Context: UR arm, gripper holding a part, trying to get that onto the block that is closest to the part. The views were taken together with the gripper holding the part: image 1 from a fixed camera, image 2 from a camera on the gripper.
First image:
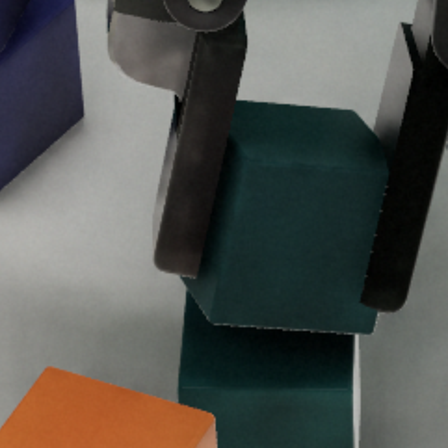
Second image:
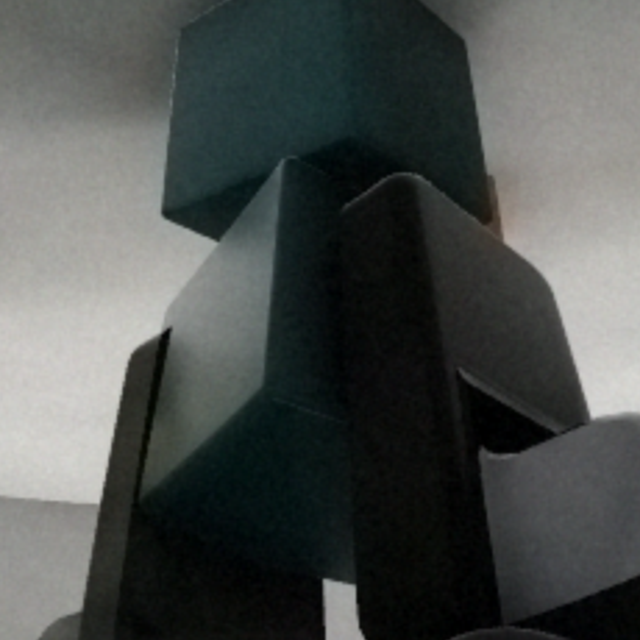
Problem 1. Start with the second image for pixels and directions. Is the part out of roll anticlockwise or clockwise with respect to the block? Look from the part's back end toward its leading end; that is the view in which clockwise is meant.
anticlockwise
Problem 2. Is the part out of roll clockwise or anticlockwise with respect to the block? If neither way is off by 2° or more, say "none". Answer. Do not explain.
anticlockwise
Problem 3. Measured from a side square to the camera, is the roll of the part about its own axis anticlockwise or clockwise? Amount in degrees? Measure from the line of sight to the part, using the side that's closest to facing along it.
32° clockwise
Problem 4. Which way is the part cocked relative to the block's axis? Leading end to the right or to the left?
right
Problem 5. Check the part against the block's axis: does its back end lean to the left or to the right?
left
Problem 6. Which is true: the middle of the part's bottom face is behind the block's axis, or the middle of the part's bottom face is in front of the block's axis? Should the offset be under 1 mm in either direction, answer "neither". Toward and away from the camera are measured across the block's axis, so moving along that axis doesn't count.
neither
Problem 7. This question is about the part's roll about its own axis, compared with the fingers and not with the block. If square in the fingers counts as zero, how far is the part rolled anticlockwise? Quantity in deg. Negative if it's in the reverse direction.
15
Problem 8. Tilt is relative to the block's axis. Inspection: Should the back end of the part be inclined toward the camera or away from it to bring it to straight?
The back end should be inclined 23° away from the camera.
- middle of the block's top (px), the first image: (268, 332)
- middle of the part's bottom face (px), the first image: (266, 295)
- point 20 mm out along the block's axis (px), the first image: (264, 227)
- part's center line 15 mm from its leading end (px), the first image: (287, 201)
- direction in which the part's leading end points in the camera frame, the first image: [-0.18, 0.91, 0.36]
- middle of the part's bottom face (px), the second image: (332, 288)
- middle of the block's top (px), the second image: (330, 225)
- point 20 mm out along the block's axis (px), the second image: (338, 413)
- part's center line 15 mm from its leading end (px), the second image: (332, 410)
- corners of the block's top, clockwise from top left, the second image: (154, 218), (354, 134), (498, 224), (314, 285)
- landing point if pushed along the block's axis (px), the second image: (330, 224)
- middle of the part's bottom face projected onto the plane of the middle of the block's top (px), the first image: (268, 332)
